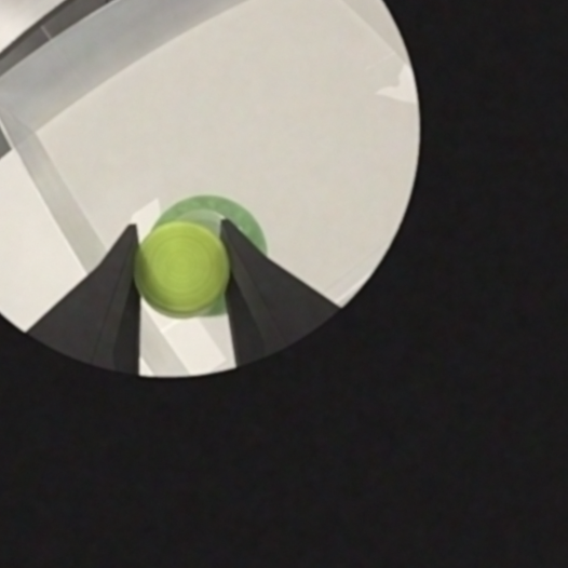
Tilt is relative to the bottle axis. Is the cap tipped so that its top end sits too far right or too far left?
right
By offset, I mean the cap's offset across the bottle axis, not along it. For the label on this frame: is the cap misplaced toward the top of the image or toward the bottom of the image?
Bottom
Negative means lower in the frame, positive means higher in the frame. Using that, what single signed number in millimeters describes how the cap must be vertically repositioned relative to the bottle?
+14 mm
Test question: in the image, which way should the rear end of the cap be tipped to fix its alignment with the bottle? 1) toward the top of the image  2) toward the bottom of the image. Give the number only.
2
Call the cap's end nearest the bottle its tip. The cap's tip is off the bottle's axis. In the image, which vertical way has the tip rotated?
Down
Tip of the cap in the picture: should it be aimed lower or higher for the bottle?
higher
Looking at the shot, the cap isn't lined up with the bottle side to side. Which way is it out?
Left
